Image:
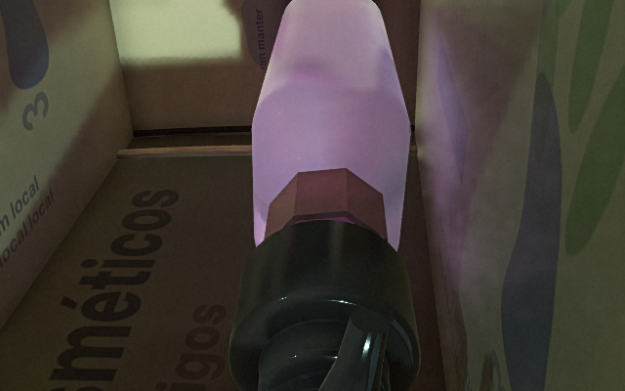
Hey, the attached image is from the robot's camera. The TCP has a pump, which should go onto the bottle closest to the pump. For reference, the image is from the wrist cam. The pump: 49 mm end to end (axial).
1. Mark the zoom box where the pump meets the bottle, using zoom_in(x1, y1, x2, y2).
zoom_in(160, 41, 510, 391)
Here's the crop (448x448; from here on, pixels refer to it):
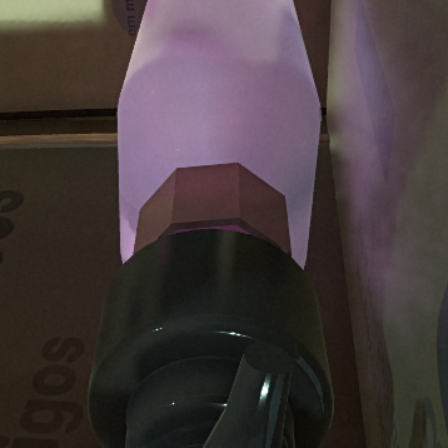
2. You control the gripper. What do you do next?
Shift the pump 1.7 mm away from the camera. Then push it straight on.
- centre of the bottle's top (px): (214, 287)
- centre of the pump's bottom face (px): (210, 320)
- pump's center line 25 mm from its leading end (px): (210, 432)
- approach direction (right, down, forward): [0.02, -0.51, 0.86]
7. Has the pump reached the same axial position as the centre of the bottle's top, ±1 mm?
no
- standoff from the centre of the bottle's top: 11.1 mm
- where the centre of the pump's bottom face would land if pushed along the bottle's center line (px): (211, 279)
